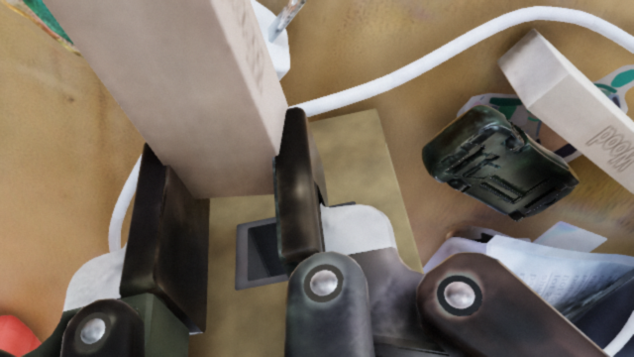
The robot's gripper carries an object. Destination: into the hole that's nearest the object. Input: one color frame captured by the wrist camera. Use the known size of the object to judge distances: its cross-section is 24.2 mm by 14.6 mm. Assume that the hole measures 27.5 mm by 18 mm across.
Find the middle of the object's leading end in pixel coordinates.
(245, 169)
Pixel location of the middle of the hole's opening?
(297, 243)
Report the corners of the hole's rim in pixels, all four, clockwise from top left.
(247, 228), (344, 208), (353, 261), (247, 281)
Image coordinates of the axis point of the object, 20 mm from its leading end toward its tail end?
(213, 109)
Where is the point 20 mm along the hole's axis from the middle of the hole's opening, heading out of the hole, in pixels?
(279, 192)
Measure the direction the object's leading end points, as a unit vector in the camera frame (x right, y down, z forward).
[0.20, 0.56, 0.80]
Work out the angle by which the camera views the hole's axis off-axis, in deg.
40
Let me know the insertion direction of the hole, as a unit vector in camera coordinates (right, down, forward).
[0.19, 0.70, 0.69]
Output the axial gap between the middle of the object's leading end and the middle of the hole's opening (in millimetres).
31.0
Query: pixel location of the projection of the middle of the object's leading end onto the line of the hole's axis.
(268, 158)
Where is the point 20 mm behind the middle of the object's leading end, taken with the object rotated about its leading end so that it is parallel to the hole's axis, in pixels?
(216, 96)
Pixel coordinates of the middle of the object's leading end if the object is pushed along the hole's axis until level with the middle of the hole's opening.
(278, 253)
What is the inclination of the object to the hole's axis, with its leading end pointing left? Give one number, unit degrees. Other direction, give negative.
-4
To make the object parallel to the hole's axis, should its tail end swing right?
Yes
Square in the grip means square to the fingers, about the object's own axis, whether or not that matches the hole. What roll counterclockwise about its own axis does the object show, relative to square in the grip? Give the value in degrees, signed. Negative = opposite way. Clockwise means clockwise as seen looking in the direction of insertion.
-10
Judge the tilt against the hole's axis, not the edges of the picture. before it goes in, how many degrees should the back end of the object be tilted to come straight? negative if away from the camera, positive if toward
-9°
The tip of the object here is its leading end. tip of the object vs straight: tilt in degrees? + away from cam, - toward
+9°
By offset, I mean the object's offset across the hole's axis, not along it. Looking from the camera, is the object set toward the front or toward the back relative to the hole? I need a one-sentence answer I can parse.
It is set toward the front.
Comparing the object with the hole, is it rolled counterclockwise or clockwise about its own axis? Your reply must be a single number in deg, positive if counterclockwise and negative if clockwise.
-11
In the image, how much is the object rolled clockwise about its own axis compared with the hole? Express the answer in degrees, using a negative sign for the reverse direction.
11
